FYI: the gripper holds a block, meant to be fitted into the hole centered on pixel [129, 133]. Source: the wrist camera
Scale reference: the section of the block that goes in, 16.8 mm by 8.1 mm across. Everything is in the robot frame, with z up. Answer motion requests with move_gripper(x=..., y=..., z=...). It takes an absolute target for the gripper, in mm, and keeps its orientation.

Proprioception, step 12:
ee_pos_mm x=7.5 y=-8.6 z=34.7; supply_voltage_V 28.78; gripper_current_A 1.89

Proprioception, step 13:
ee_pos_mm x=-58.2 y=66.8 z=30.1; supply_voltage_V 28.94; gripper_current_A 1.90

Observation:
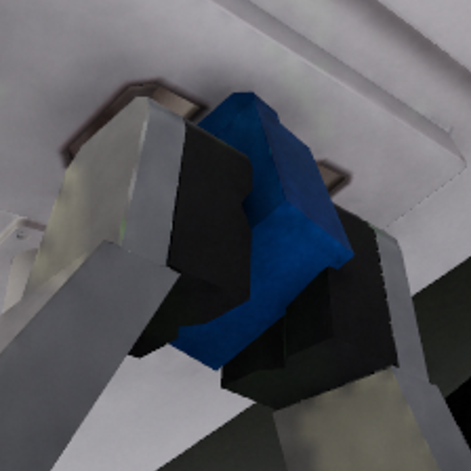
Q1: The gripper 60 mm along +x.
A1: move_gripper(x=1.8, y=66.8, z=30.1)
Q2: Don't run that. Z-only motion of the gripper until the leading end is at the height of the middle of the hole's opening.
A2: move_gripper(x=-58.2, y=66.8, z=26.5)
